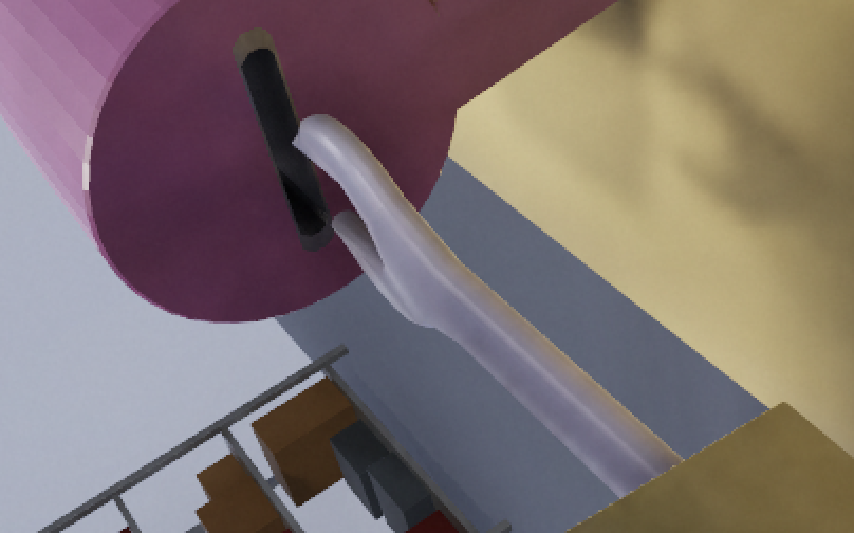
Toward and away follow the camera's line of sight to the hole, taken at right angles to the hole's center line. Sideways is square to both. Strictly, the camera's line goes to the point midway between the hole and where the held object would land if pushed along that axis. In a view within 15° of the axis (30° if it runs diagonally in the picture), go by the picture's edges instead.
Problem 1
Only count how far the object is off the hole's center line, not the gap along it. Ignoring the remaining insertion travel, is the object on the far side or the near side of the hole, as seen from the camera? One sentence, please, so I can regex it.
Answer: It is on the far side.

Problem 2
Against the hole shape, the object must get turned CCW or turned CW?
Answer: CW

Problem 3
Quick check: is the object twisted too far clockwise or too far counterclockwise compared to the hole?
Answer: counterclockwise

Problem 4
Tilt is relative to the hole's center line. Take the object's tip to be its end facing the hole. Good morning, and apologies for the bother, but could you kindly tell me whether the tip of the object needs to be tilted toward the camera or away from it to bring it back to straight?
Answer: Toward

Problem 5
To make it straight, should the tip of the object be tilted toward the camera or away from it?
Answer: The tip should be tilted 4.7° toward the camera.
